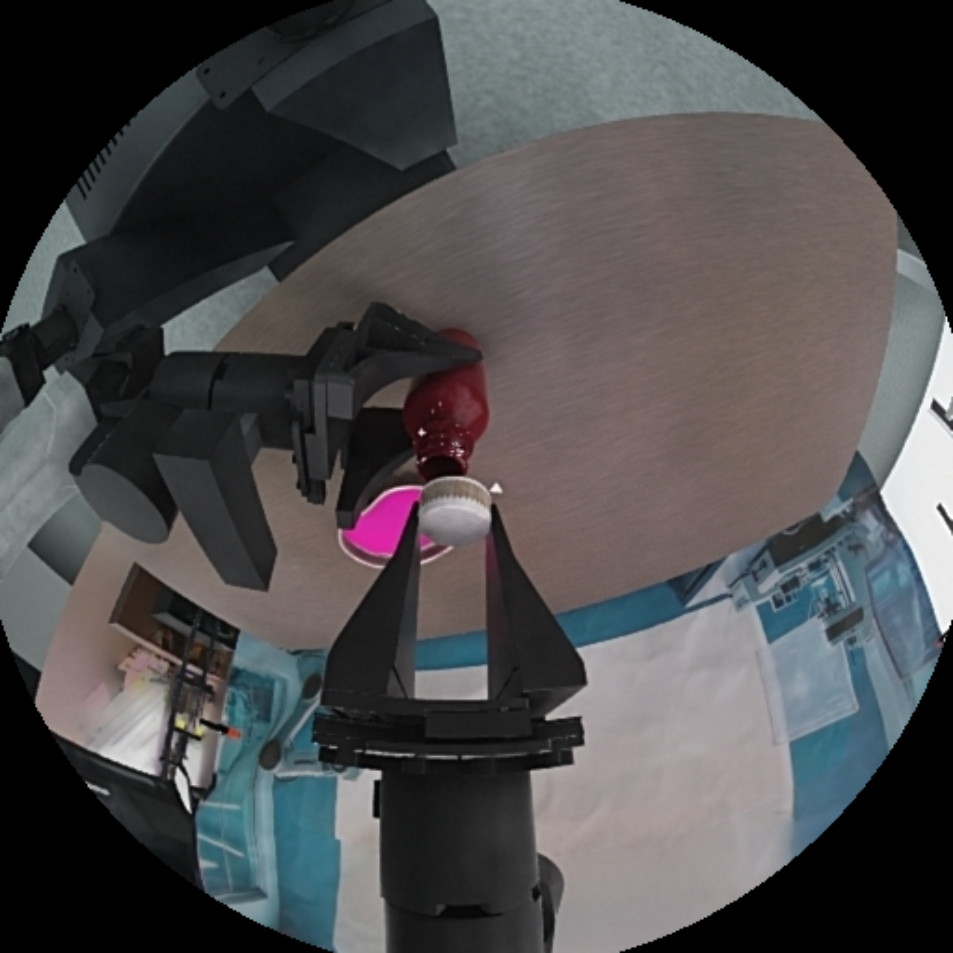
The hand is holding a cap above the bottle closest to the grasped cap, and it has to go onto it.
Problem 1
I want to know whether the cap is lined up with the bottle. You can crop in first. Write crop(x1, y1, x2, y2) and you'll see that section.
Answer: crop(390, 360, 580, 550)
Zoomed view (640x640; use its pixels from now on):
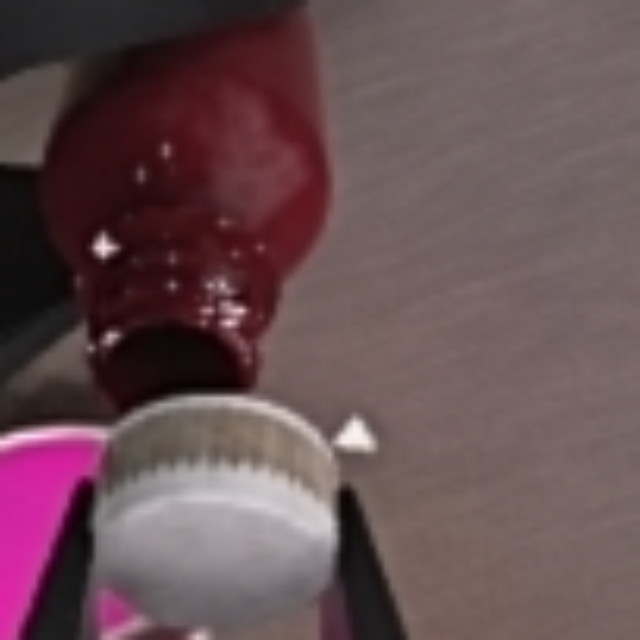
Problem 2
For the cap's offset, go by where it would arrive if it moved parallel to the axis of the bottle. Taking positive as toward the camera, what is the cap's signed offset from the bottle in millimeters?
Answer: +10.5 mm
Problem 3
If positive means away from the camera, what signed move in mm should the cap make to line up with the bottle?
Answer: +10.5 mm
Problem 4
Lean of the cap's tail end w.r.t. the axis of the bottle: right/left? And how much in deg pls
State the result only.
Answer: 0.7° left
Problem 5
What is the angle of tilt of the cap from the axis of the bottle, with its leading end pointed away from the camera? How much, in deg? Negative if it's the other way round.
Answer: -3.1
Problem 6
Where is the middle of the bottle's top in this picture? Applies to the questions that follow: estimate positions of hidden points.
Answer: [170, 376]
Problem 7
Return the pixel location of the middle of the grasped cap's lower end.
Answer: [215, 474]
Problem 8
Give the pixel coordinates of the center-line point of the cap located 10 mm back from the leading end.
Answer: [212, 538]
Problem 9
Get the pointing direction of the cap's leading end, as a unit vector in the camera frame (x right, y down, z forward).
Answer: [-0.01, -0.74, 0.68]
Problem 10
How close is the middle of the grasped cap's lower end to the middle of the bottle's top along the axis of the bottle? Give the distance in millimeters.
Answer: 28.5 mm
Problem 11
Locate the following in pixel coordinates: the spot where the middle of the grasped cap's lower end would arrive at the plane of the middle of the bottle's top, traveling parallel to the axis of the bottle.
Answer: [219, 326]
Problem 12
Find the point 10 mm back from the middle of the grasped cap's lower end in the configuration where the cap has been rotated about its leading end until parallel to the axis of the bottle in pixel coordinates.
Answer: [214, 536]
